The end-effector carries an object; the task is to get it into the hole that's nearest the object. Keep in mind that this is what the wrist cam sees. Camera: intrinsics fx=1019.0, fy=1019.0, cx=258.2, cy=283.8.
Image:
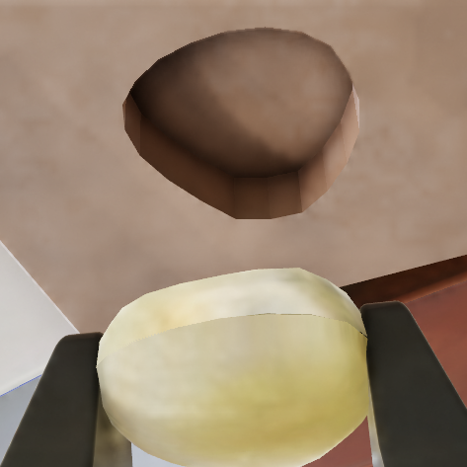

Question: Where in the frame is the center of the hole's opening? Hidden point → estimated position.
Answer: [251, 133]
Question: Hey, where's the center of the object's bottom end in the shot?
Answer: [247, 327]
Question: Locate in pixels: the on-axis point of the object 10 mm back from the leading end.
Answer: [255, 428]
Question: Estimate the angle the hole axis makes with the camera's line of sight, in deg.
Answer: 43
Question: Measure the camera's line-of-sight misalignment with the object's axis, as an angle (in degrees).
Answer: 65
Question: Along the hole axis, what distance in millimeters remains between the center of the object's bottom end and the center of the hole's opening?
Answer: 30.9 mm
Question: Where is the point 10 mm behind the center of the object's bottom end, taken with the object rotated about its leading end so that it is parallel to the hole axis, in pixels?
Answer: [252, 419]
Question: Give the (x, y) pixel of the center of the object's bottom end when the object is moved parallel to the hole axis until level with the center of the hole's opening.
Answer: [234, 106]
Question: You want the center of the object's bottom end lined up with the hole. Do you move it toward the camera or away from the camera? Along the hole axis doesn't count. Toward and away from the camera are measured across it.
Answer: Away
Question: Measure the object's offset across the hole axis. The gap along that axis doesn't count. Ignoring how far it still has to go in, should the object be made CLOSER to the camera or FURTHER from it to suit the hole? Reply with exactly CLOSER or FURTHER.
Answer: FURTHER
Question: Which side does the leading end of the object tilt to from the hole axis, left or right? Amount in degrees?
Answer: 1° left
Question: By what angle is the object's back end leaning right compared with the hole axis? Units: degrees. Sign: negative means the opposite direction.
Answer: 1
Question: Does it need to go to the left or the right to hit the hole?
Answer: right
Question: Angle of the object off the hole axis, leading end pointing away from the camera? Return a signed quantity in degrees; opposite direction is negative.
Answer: -12
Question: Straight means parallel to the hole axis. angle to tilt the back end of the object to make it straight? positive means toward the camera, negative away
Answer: +12°
